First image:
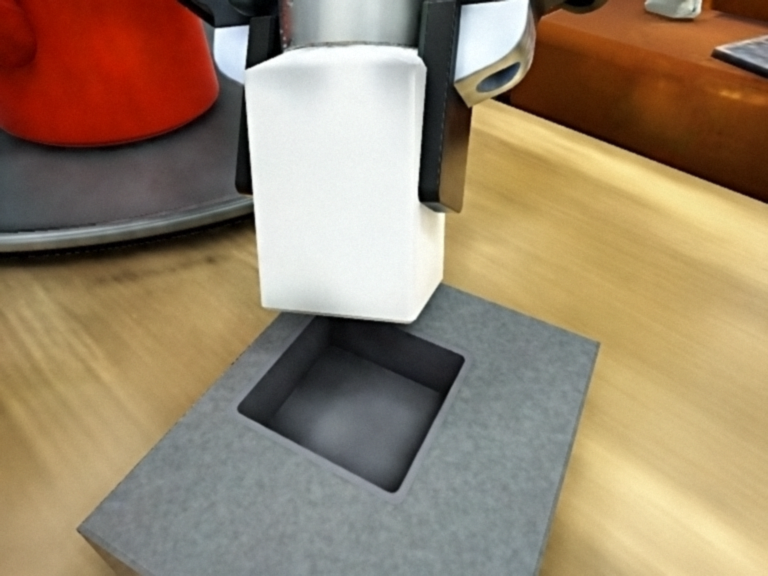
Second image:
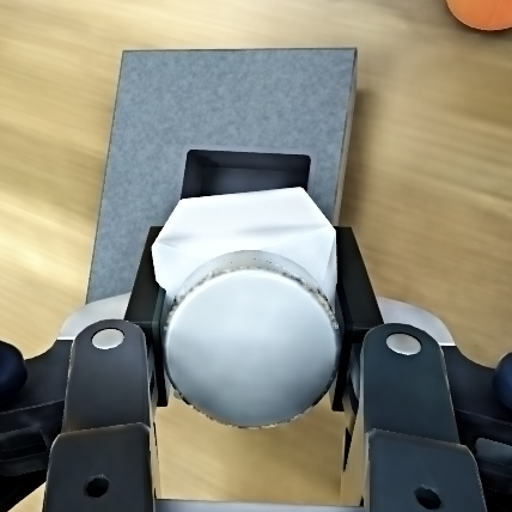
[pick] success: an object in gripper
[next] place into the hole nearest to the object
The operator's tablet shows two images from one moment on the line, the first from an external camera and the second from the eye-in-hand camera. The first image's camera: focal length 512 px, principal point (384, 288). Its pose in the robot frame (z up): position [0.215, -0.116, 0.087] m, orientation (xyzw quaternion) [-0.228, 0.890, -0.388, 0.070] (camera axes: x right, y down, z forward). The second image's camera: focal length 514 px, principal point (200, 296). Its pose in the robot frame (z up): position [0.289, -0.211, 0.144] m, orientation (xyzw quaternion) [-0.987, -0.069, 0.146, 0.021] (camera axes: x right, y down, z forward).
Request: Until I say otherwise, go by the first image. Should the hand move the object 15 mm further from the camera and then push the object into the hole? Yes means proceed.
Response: No. That move goes the wrong way. Tilt the object's tail end 3 deg to the right and 27 deg nearer to the camera, pivoting on its leading end. Turn it 11 deg clockwise, as seen from its tail end. Move the object 15 mm nearer to the camera. Then guide it straight in.
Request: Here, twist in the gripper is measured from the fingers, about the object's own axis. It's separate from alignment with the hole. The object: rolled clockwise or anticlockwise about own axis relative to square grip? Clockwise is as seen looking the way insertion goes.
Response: anticlockwise
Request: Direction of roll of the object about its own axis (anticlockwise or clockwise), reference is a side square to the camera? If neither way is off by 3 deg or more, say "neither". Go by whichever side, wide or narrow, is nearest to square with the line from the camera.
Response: clockwise
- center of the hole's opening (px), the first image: (357, 382)
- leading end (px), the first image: (360, 294)
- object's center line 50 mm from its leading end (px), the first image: (355, 69)
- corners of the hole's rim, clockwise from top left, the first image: (329, 299), (466, 357), (395, 495), (233, 410)
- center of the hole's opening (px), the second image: (238, 214)
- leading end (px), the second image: (245, 253)
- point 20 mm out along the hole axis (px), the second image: (223, 199)
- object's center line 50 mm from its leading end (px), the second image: (249, 321)
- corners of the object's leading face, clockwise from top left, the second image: (178, 198), (304, 185), (309, 304), (192, 313)
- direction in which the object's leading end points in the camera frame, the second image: [0.07, -0.35, 0.93]
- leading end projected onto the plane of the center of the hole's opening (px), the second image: (254, 259)
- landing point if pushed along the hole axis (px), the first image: (358, 333)
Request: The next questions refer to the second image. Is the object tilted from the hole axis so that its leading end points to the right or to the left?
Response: left
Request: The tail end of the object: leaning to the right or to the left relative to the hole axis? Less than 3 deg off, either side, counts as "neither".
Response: right
